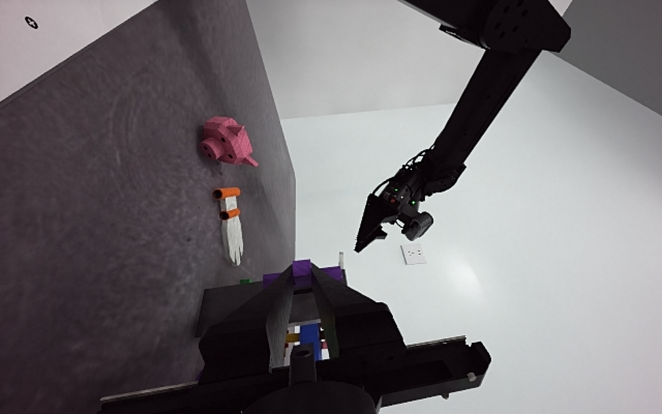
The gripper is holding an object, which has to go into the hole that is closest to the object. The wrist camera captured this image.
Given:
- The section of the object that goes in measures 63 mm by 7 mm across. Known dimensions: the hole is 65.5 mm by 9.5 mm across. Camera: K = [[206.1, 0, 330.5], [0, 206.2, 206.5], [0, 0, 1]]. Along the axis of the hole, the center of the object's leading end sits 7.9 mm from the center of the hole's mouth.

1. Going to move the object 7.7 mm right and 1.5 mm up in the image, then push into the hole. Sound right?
Not yet. That move goes the wrong way. Swing the object's tail end 7° left, pivoting on its leading end. Shift the object 7.7 mm left and 1.5 mm up in the image. Then guide it straight in.
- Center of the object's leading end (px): (304, 289)
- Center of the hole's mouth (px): (299, 289)
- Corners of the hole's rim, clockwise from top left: (270, 289), (327, 281), (328, 289), (269, 298)
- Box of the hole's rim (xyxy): [269, 281, 328, 298]
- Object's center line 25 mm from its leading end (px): (304, 284)
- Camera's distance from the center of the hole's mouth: 25.2 cm
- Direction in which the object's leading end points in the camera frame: [-0.08, 0.54, 0.83]
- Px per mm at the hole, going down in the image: 0.9
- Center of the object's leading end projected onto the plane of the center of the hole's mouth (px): (306, 291)
